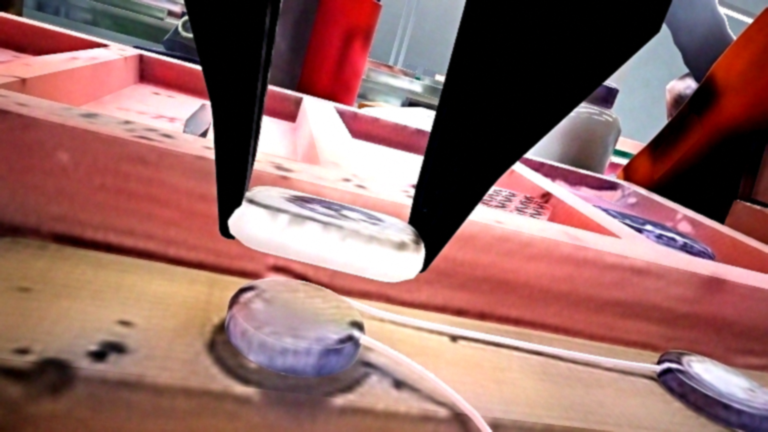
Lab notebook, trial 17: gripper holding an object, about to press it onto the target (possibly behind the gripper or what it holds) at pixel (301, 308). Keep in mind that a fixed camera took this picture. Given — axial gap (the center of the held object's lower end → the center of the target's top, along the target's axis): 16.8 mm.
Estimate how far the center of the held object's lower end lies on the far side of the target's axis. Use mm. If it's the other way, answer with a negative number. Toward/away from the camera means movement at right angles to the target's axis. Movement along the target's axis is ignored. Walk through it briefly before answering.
Lower end at (324, 250), target at (301, 308)
Gap along the axis ≈ 16.8 mm
Pushed straight on, it lands at (308, 310)
Its miss has a component of 0.1 px closer to the camera
Scale that way ≈ 1.83 px/mm
Offset = 0.1 / 1.83 = 0.1 mm
Answer: -0.1
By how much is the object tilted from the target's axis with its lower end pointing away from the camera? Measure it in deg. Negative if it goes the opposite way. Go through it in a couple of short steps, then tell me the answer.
Lower end at (324, 250)
10 mm back along its center line: (334, 212)
If it were straight, that would be at (334, 213)
The difference has a component of 1.7 px farther from the camera
At about 1.2 px/mm, that's 1.7 / 1.2 = 1.4 mm
Its tail end leans asin(1.4 / 10) = 8° that way, so its lower end points closer to the camera
Answer: -8
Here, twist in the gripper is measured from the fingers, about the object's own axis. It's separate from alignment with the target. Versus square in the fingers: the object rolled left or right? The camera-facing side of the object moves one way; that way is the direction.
left
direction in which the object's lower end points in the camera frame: [-0.26, 0.96, 0.14]
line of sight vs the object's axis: 77°
